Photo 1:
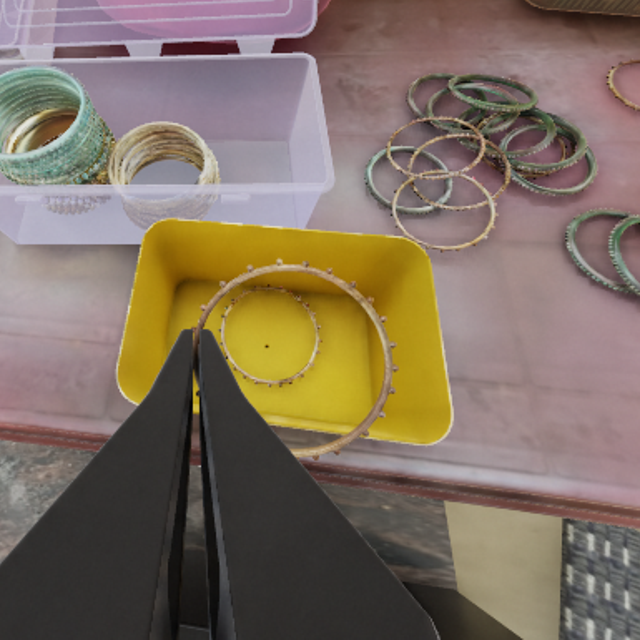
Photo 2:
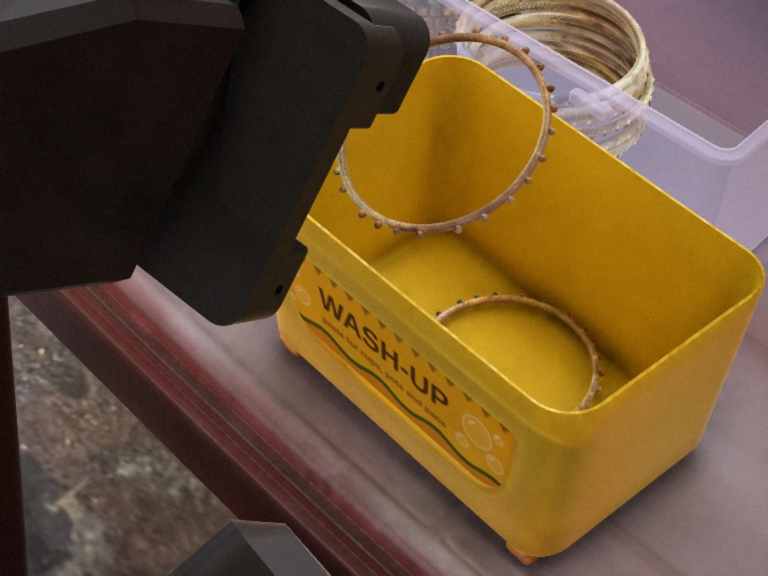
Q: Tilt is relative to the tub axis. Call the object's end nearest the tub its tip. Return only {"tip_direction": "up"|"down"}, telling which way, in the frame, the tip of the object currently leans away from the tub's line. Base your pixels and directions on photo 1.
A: {"tip_direction": "up"}
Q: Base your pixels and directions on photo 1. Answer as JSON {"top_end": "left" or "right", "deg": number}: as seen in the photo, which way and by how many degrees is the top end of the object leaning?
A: {"top_end": "left", "deg": 7}
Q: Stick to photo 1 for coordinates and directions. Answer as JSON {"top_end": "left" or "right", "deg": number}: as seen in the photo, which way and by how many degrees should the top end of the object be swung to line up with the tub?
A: {"top_end": "right", "deg": 7}
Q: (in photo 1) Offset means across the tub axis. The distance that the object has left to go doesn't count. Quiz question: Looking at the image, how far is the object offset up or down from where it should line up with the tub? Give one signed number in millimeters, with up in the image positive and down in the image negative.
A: -24.5 mm
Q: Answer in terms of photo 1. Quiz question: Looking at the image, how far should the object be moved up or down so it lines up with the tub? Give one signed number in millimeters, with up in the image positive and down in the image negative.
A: +24.5 mm
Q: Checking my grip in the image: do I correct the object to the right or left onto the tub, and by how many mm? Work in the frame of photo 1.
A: Right, 3.7 mm
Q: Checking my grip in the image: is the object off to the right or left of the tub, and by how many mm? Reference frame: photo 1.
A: Left, 3.7 mm
